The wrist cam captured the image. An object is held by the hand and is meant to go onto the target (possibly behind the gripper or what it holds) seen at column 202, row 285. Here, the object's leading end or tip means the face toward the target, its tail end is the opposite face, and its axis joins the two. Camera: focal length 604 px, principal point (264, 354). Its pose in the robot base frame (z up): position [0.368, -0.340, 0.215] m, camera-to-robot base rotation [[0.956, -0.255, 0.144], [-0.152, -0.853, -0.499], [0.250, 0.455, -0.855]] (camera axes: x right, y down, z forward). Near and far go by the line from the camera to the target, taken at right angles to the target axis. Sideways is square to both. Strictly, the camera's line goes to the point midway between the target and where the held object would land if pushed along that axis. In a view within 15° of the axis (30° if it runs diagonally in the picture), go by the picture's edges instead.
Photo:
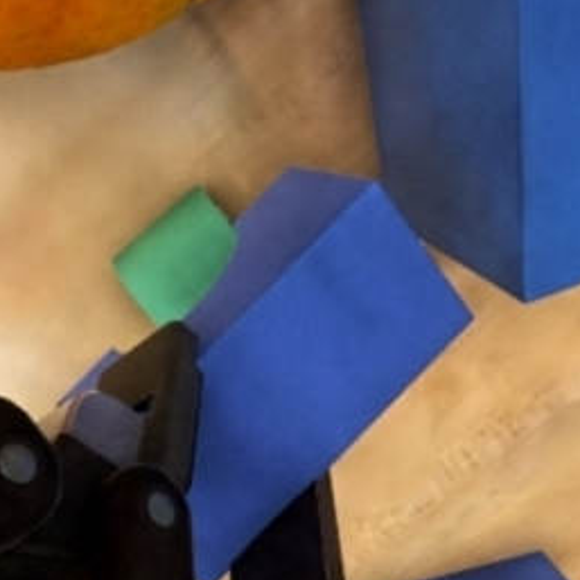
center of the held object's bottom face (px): (225, 336)
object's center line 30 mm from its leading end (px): (270, 385)
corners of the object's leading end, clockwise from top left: (288, 163), (377, 274), (169, 488), (53, 405)
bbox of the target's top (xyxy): [145, 237, 259, 336]
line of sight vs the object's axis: 25 degrees
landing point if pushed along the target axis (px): (200, 280)
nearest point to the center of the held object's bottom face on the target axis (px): (228, 342)
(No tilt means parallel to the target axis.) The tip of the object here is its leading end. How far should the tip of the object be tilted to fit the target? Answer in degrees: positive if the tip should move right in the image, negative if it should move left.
+8°
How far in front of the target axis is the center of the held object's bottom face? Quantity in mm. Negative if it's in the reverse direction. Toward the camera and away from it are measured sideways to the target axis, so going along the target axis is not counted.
1.9
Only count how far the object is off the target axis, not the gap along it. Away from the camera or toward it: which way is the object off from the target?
toward
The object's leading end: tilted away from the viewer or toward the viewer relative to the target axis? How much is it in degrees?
away, 4 degrees
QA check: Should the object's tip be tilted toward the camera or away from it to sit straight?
The tip should be tilted 4° toward the camera.
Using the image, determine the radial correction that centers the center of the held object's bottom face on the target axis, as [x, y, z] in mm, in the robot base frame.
[0.3, -1.8, 0.0]
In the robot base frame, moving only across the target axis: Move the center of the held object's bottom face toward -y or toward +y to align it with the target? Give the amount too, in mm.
-y, 1.8 mm
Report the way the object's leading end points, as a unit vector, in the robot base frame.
[-0.12, -0.09, -0.99]
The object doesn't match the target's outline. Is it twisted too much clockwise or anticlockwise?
anticlockwise
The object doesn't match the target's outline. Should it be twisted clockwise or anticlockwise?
clockwise
